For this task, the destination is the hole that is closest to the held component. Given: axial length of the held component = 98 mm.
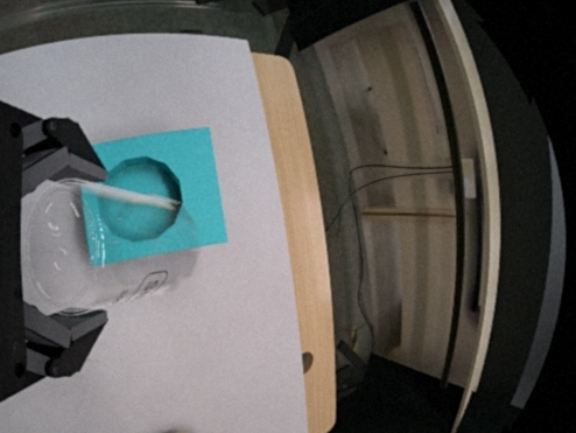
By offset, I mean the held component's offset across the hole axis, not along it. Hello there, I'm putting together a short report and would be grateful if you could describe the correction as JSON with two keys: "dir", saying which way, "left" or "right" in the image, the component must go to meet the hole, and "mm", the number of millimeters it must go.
{"dir": "left", "mm": 17.0}
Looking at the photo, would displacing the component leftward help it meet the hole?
Yes
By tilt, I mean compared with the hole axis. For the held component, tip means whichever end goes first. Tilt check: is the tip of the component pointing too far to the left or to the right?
right
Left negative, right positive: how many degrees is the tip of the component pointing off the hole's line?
31°
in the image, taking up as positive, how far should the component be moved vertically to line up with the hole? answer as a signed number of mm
+42.1 mm
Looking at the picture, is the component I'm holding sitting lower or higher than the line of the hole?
lower
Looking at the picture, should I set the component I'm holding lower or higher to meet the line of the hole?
higher
